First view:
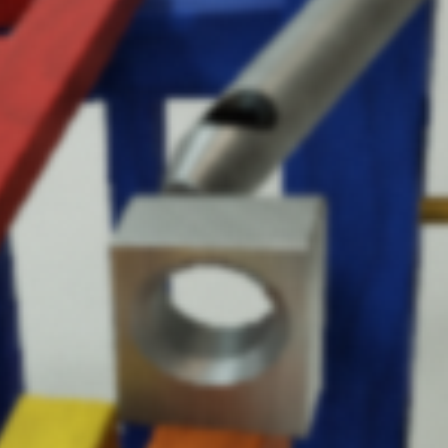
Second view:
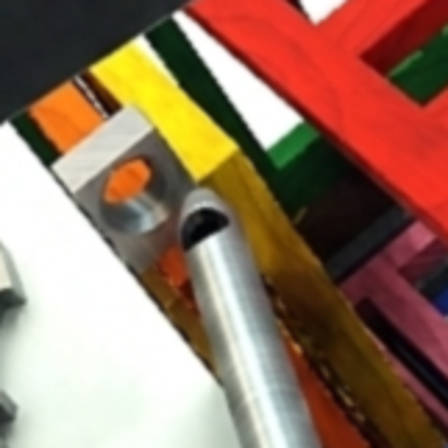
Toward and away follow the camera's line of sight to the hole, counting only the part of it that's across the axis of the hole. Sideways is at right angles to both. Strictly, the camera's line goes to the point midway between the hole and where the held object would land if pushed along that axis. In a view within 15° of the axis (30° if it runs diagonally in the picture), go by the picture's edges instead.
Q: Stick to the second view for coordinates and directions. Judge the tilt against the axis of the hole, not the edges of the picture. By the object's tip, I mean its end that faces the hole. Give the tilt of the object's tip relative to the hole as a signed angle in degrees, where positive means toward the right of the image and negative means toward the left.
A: +13.7°
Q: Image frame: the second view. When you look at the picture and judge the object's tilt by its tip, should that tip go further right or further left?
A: The tip should go further left.
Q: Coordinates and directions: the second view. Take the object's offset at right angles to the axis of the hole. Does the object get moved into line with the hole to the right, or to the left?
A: left
